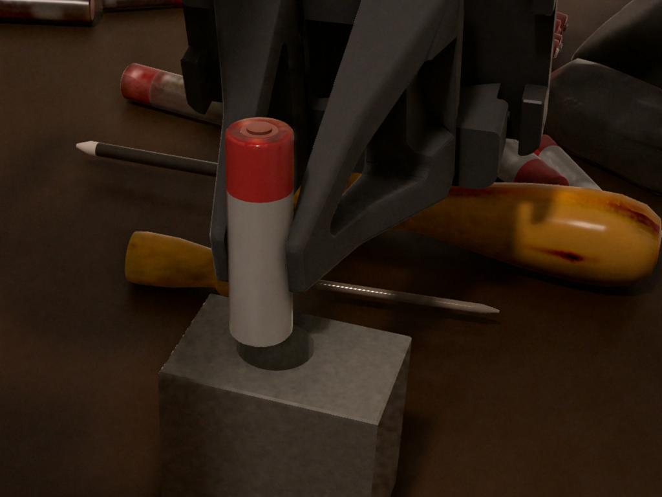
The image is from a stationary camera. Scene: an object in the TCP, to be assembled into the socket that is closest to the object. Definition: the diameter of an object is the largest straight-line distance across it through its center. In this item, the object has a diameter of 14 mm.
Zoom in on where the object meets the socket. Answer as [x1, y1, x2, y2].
[90, 90, 450, 450]
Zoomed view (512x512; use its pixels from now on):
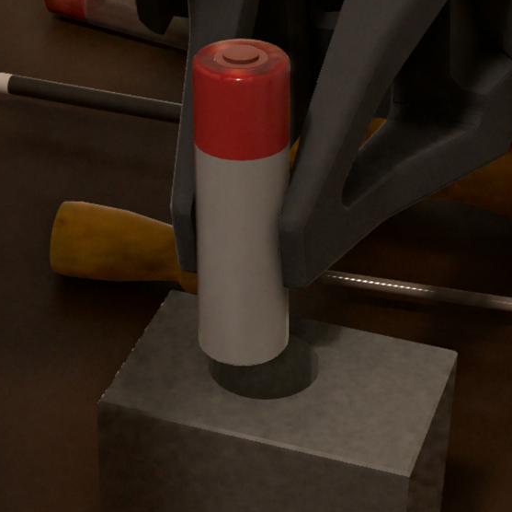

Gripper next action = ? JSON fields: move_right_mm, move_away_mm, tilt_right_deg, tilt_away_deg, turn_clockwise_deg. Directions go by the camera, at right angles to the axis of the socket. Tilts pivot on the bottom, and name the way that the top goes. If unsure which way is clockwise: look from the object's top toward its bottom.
{"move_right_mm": 3.4, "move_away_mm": 2.0, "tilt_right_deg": 2, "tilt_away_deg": -4, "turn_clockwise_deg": 0}
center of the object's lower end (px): (243, 342)
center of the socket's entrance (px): (264, 363)
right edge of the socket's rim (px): (320, 365)
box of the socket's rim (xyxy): [207, 329, 320, 399]
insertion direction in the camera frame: [-0.05, 0.83, 0.55]
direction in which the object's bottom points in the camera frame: [-0.02, 0.87, 0.50]
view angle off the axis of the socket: 52°
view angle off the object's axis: 56°
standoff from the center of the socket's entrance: 5.7 mm
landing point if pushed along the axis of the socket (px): (242, 370)
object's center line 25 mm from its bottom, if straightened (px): (247, 209)
